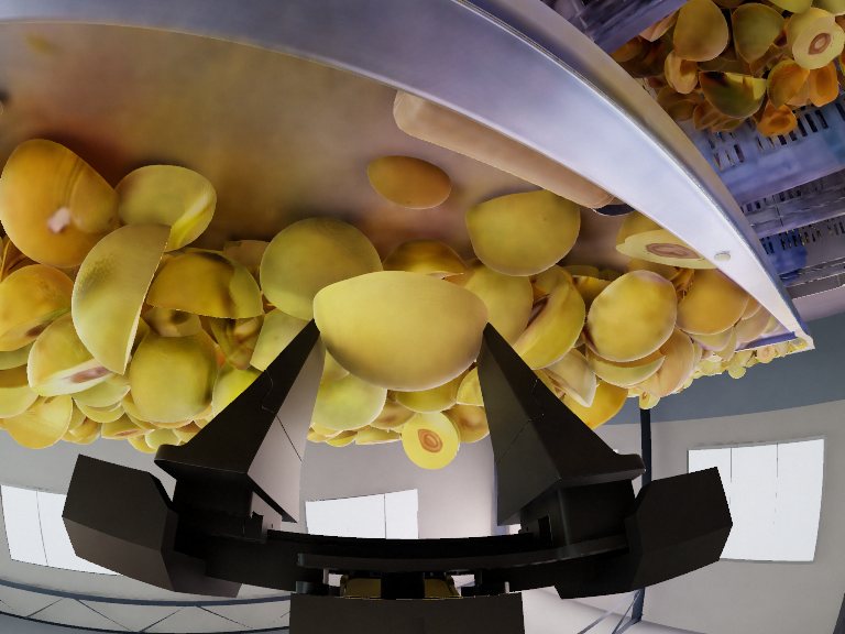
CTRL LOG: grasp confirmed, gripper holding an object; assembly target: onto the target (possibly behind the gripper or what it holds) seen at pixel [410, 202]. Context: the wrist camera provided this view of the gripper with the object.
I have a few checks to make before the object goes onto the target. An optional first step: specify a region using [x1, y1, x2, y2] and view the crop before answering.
[280, 160, 610, 490]
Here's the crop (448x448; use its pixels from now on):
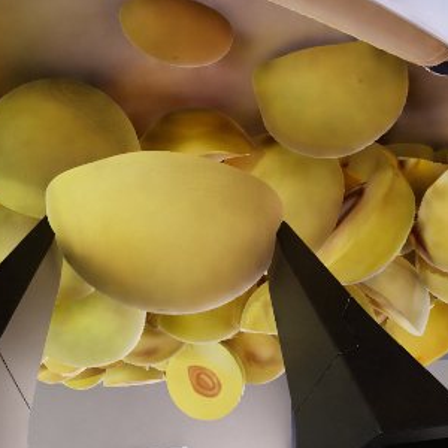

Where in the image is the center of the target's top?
[177, 58]

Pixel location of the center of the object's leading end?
[167, 210]

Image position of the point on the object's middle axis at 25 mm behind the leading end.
[168, 295]

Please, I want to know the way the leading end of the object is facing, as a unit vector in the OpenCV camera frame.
[-0.02, -0.91, 0.41]

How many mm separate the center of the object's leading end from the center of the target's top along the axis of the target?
48.8 mm

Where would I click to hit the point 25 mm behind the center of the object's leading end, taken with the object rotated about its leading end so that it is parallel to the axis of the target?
[169, 298]

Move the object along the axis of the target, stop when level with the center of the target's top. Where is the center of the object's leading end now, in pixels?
[165, 58]

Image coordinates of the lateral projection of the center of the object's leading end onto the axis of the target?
[180, 210]

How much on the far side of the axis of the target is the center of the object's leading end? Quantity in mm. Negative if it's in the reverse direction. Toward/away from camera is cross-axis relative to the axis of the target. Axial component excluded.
-0.3

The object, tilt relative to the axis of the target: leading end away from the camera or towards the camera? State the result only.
Away

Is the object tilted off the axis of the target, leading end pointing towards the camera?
No

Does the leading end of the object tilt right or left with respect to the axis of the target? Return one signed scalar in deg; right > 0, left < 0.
0.7

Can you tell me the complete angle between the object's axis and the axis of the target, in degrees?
11.5°
